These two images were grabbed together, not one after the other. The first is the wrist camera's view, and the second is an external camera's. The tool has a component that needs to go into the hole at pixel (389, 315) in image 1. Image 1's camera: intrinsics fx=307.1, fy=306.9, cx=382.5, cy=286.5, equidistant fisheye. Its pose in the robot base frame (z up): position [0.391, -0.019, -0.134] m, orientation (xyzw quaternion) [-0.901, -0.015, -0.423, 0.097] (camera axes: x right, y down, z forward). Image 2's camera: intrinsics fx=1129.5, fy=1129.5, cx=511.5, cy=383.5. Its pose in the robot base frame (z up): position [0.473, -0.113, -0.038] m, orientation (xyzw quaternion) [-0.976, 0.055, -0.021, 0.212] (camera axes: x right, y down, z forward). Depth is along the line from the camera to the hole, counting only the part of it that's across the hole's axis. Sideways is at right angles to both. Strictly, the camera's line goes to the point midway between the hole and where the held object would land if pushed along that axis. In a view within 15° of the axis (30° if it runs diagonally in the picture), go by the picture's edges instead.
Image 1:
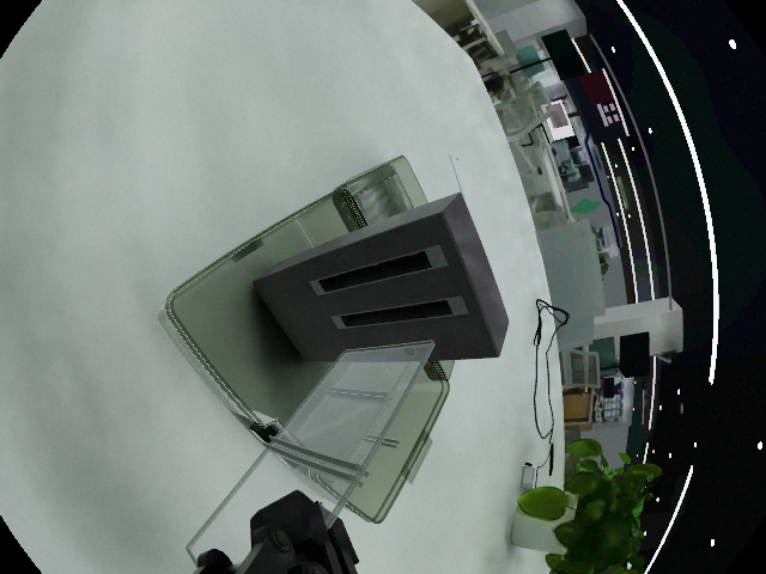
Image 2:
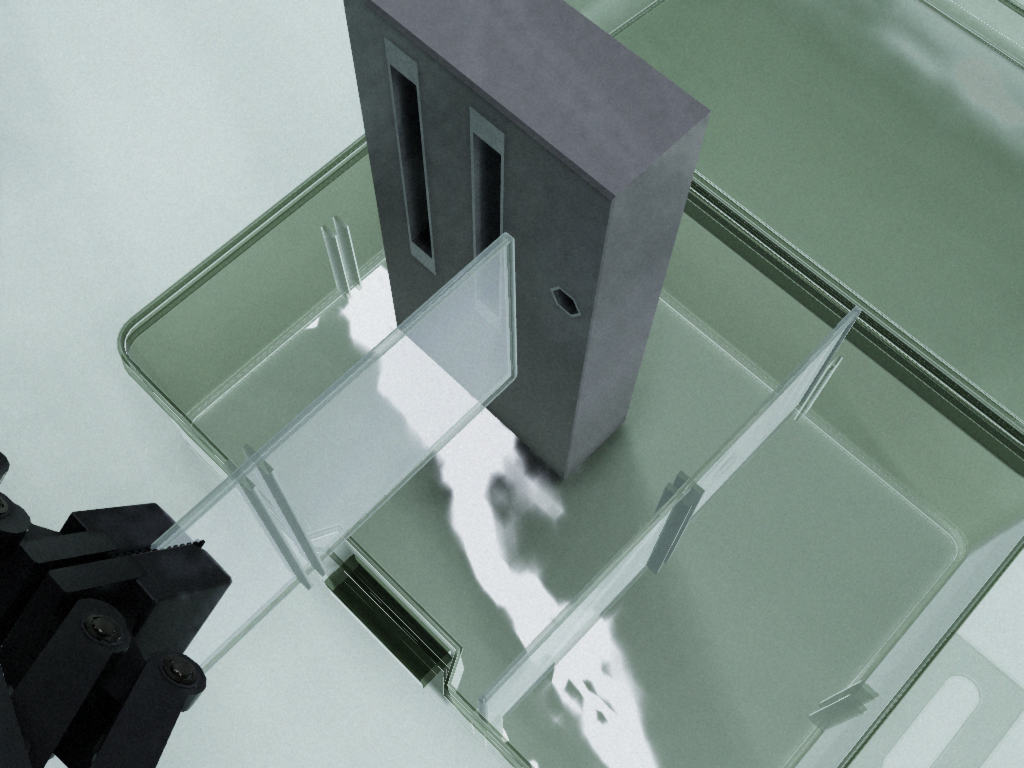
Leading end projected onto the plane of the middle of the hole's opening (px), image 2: x=533, y=292

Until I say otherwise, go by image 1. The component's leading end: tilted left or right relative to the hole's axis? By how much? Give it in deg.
Left, 1°
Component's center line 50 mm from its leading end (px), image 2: x=301, y=505
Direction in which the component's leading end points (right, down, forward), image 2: [0.69, -0.65, 0.32]
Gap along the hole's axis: 5 mm

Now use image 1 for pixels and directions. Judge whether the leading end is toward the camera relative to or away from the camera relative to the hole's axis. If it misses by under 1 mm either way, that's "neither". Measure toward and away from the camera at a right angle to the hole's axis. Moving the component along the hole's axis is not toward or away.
Away

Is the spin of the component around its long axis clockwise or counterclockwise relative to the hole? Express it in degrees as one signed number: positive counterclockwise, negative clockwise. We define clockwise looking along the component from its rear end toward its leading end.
3

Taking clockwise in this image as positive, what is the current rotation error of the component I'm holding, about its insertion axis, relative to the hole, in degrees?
-3°
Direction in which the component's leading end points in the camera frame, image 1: [0.45, -0.54, 0.71]
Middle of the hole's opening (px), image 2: x=487, y=235
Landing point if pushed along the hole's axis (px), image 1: x=390, y=339

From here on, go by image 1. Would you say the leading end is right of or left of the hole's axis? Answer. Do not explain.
Right

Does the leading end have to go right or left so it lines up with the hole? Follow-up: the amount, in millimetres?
Left, 6 mm
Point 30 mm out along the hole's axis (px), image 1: x=347, y=369

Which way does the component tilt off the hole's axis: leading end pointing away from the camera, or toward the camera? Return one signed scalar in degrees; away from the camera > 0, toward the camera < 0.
0
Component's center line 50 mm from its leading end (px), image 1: x=314, y=447
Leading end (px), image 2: x=512, y=311
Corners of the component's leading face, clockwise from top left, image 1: x=343, y=350, x=434, y=339, x=436, y=342, x=345, y=352
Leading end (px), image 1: x=384, y=347
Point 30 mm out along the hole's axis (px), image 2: x=361, y=344
